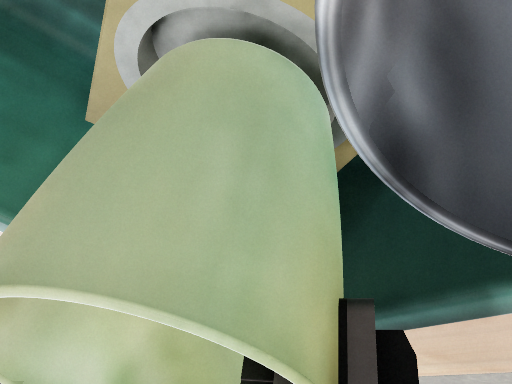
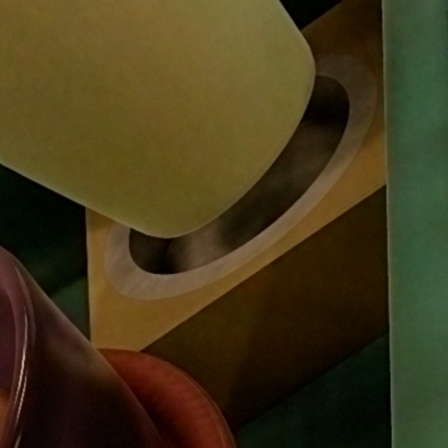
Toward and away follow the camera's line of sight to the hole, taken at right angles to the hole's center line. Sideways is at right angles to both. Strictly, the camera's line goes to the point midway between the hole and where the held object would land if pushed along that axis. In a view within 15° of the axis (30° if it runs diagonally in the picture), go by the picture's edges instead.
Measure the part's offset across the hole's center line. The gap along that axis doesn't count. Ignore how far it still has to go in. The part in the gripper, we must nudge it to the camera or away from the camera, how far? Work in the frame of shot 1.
To the camera, 3 mm.
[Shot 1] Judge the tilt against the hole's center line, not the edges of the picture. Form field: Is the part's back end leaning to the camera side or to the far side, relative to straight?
The back end leans 8° to the camera side.
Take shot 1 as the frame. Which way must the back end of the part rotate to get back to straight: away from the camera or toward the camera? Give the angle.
Away from the camera, 8°
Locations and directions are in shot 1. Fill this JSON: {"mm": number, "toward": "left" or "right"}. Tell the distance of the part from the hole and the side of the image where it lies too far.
{"mm": 3, "toward": "right"}
